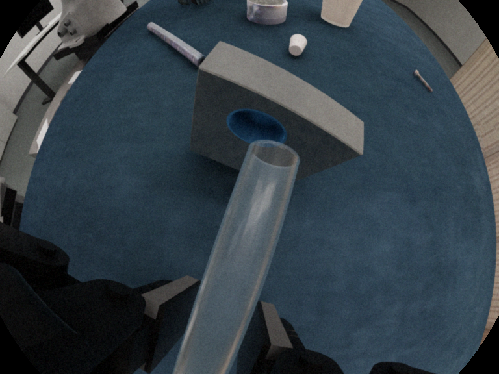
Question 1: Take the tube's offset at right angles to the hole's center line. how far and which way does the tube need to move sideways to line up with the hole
10 mm left
